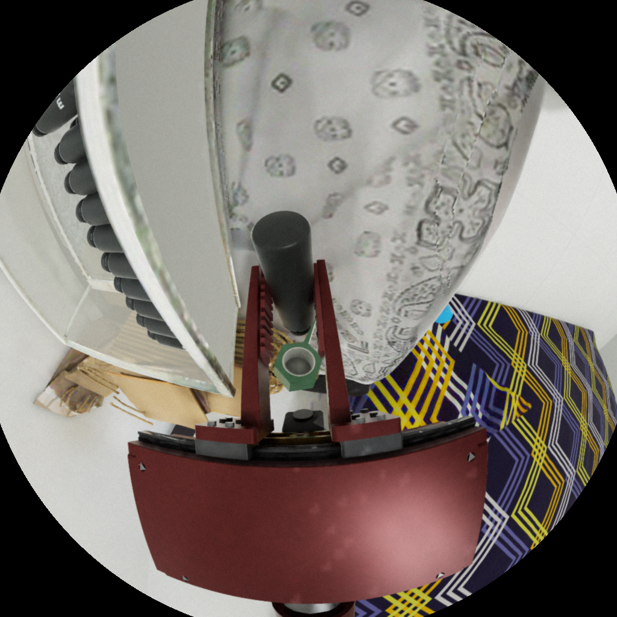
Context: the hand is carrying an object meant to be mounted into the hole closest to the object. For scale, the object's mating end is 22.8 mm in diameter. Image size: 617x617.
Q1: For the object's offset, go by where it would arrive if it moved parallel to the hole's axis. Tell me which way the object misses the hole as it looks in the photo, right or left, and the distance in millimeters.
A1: Left, 3.3 millimeters
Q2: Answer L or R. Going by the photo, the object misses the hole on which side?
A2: L
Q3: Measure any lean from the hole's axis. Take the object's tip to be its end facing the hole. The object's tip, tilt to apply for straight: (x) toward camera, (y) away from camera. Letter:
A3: x
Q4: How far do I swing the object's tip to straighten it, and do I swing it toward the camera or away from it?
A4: 12.3°, toward the camera
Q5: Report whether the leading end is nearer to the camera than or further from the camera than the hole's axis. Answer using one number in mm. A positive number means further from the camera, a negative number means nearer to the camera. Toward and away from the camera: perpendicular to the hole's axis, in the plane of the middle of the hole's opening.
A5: 9.7
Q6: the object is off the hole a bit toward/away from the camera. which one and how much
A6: away, 9.7 mm
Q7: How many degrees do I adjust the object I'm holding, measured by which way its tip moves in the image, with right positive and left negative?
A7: -8.2°
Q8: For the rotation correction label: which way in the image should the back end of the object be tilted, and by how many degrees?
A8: Right, 8.2°
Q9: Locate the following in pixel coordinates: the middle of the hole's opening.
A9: [298, 361]
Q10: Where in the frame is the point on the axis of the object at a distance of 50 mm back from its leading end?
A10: [290, 283]
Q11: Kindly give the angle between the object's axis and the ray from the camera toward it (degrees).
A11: 25.5°
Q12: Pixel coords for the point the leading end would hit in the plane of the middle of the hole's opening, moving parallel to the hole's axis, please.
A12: [296, 350]
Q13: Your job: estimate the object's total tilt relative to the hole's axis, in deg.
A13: 14.8°
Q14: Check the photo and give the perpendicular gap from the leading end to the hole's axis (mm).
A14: 10.2 mm
